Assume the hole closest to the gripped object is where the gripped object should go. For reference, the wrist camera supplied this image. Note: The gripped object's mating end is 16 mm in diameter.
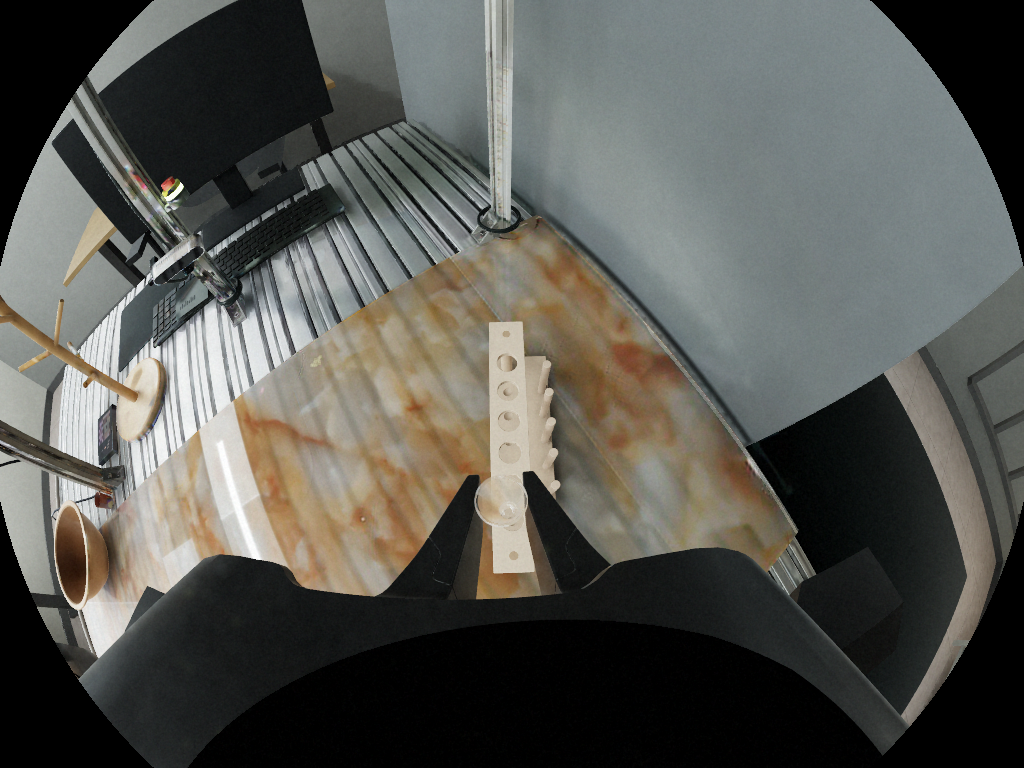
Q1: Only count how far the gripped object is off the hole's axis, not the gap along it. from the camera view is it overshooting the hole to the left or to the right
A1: to the left
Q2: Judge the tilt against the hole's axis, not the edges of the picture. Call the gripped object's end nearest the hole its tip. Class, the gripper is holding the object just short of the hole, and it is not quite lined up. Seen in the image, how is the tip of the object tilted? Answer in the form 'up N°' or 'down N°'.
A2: up 2°
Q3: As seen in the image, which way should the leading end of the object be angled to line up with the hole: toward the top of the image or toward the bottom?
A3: bottom
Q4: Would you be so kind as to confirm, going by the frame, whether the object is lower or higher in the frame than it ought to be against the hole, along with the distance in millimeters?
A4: Higher, 6.4 mm
